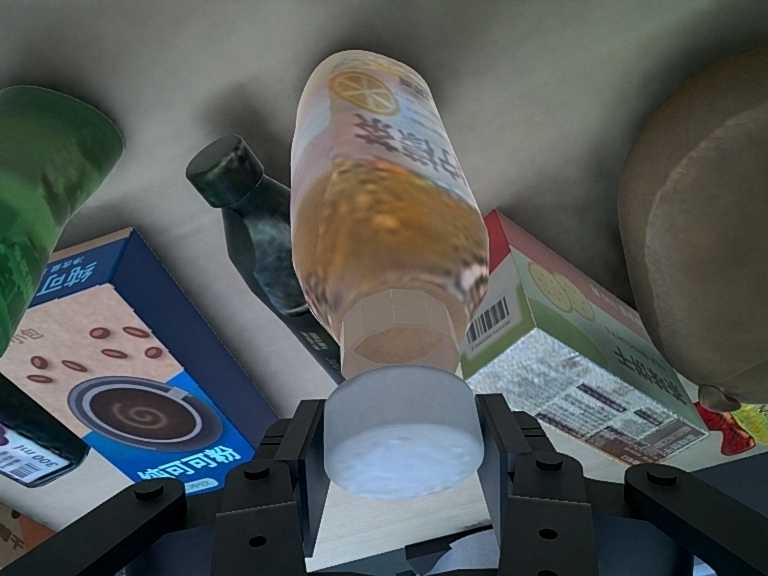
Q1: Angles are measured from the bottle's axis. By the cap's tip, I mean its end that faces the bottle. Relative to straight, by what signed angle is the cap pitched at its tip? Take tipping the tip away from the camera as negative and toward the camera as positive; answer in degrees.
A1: +6°
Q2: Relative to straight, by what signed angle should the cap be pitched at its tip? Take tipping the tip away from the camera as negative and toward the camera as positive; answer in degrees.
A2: -6°
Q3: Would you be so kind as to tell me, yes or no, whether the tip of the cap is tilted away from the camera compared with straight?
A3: No
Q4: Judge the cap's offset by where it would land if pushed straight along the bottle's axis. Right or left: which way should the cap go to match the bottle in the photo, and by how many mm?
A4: Right, 1.8 mm
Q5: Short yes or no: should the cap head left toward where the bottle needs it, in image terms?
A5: No
